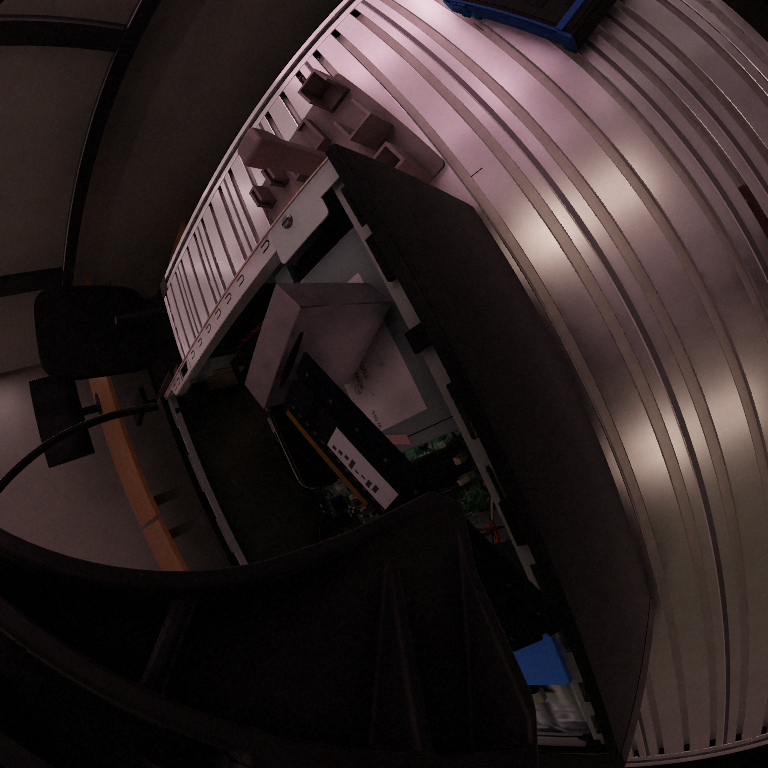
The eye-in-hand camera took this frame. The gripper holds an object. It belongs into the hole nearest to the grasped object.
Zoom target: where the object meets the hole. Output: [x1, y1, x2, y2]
[220, 230, 530, 540]
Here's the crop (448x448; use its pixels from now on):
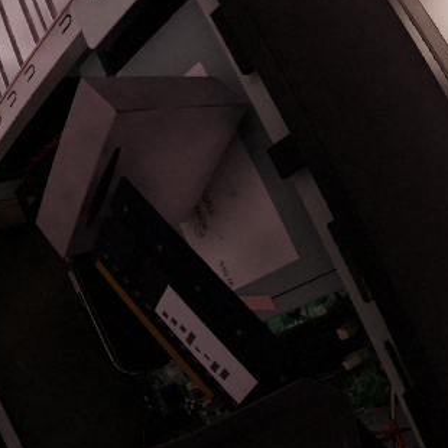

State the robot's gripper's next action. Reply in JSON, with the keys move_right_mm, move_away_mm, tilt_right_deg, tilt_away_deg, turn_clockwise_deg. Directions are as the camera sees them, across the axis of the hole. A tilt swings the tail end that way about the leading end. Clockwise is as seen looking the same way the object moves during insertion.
{"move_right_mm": 4.6, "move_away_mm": 4.8, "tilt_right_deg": 0, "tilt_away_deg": 0, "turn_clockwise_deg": 0}

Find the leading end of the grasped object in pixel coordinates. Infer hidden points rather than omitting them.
(105, 219)

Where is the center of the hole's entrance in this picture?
(101, 190)

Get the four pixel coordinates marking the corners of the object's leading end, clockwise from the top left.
(120, 177), (124, 176), (92, 256), (88, 257)

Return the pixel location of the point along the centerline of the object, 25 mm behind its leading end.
(161, 283)

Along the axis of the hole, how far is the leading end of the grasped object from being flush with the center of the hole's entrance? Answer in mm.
10.9 mm

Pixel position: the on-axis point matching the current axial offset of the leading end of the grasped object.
(123, 214)

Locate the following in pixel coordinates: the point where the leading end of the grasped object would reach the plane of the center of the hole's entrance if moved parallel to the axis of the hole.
(83, 194)

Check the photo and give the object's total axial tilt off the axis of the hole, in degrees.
0.6
